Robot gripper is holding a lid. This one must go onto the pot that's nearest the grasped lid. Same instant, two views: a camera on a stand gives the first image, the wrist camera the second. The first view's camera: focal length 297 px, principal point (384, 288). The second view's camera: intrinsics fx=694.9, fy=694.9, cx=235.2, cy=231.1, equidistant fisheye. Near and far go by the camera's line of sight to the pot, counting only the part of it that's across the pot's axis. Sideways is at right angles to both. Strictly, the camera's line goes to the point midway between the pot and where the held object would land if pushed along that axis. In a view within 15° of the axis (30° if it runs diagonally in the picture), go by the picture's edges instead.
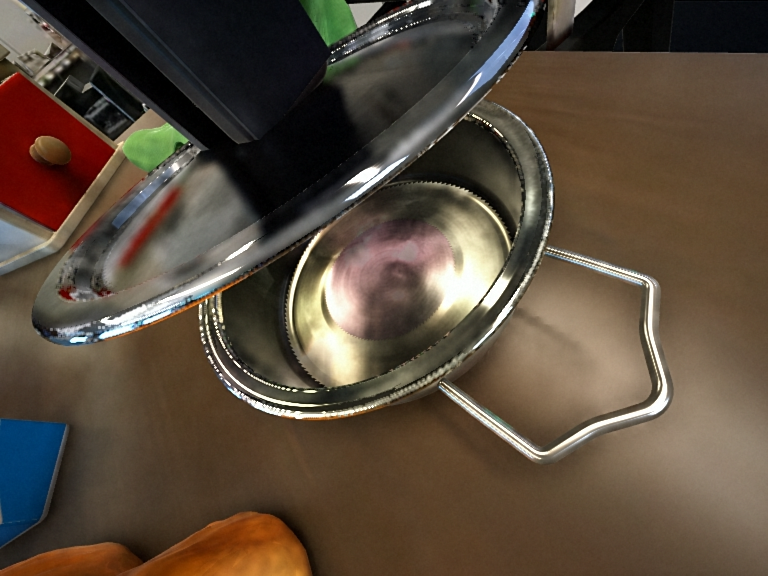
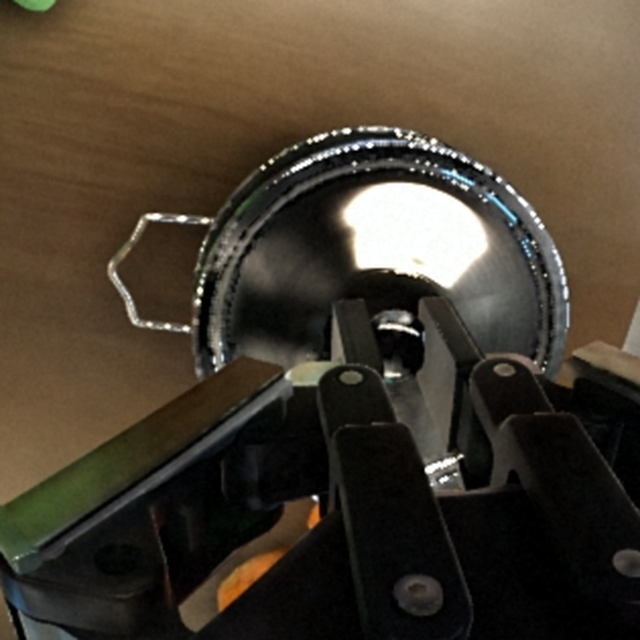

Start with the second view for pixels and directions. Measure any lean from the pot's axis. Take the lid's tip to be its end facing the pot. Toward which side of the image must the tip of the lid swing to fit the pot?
Left
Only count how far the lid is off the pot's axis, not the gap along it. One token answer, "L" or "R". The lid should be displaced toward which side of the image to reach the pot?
R
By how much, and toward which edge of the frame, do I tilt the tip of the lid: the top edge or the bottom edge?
7° toward the top edge
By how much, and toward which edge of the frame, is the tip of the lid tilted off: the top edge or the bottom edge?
7° toward the bottom edge
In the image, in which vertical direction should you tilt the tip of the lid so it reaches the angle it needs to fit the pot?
Up
